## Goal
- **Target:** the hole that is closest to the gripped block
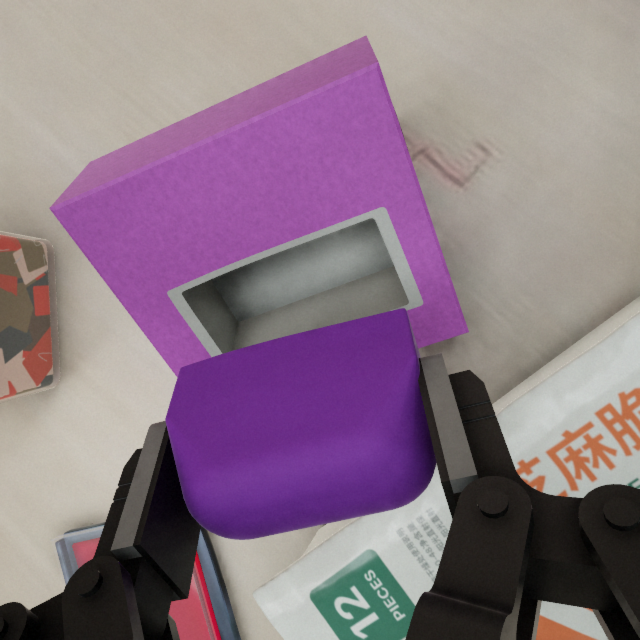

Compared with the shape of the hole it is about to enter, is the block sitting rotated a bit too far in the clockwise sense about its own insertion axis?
Yes

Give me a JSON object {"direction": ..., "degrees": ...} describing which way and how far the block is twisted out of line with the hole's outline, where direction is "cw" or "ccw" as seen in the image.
{"direction": "cw", "degrees": 5}

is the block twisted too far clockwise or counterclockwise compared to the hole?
clockwise

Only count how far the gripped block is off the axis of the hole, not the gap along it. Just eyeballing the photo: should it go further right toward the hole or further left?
It should go further left.

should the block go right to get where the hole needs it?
no

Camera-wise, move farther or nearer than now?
Nearer

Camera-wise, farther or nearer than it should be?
Farther

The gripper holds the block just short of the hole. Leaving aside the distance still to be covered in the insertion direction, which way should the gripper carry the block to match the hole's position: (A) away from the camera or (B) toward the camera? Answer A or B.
B

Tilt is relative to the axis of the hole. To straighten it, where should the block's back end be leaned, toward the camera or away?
It should be leaned toward the camera.
